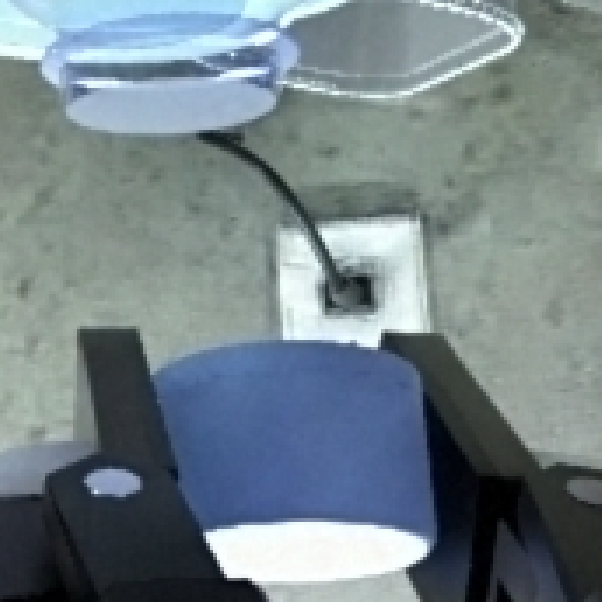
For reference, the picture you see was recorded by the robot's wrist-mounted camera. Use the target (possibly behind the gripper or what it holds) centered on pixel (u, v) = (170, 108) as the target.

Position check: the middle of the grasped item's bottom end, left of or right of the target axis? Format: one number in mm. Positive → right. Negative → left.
+10.6
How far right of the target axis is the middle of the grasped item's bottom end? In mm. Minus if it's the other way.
+10.6
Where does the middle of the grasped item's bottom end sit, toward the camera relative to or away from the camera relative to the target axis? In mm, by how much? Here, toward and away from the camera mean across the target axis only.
2.3 mm toward
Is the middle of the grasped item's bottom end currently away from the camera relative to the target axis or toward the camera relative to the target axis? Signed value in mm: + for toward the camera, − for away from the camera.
+2.3
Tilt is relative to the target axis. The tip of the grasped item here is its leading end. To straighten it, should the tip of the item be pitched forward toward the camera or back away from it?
The tip should be pitched forward toward the camera.
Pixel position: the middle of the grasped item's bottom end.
(278, 386)
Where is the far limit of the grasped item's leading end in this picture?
(277, 427)
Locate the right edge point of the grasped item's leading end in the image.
(420, 381)
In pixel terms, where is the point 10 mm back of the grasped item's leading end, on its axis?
(286, 474)
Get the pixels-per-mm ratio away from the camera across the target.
2.2
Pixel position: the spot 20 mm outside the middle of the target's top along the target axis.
(177, 273)
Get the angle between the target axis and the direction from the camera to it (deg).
75
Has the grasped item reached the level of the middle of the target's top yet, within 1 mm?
no
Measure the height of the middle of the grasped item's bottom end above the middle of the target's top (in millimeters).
33.5
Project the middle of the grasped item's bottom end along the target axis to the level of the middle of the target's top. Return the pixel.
(261, 97)
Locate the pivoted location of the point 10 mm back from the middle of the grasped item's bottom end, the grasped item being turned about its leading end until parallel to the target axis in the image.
(284, 478)
